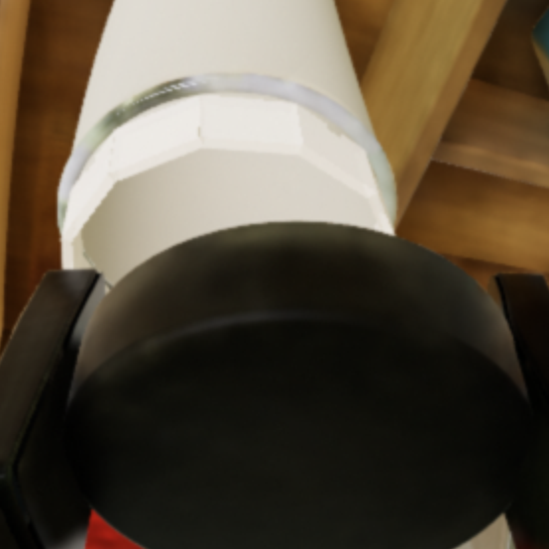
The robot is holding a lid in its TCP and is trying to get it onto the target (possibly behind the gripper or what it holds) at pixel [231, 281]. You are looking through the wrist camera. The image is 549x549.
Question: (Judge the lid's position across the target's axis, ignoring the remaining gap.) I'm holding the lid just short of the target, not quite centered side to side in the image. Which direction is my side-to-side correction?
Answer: Leftward.

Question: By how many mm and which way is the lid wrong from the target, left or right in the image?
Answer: 6.8 mm right

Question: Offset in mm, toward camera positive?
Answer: -2.3 mm

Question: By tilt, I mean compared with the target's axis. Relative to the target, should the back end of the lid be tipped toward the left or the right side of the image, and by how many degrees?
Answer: Toward the right side, 5 degrees

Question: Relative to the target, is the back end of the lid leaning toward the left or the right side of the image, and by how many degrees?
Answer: Toward the left side, 5 degrees

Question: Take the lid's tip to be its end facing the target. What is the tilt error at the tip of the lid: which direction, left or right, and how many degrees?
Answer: Right, 5°

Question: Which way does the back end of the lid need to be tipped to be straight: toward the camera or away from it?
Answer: The back end needs to be tipped away from the camera.

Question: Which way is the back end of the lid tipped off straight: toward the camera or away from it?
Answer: The back end is tipped toward the camera.
